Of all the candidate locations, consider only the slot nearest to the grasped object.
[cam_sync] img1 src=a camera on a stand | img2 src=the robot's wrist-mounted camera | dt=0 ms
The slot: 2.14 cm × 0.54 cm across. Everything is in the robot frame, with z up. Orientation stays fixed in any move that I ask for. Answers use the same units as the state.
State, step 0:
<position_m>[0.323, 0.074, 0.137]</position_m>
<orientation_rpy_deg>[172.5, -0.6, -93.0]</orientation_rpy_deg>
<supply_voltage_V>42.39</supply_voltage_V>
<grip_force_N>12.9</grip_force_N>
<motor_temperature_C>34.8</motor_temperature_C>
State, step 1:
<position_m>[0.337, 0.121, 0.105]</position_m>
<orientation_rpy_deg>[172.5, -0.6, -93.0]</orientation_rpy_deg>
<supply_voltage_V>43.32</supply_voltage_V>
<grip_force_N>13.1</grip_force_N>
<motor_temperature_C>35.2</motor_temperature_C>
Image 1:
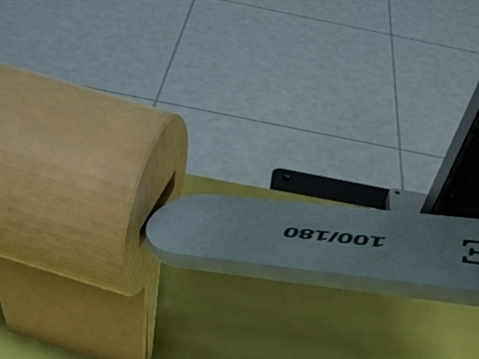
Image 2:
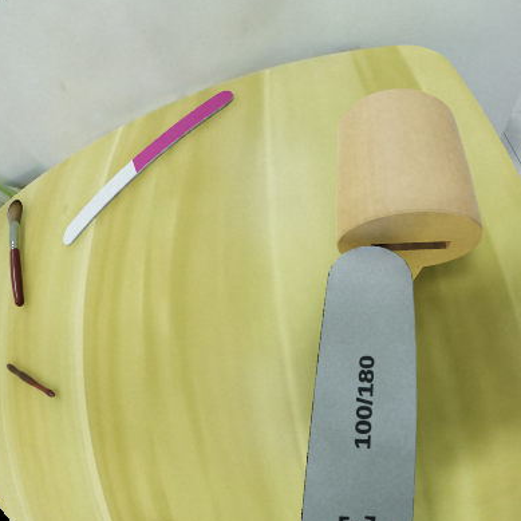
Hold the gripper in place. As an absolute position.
[0.337, 0.121, 0.105]
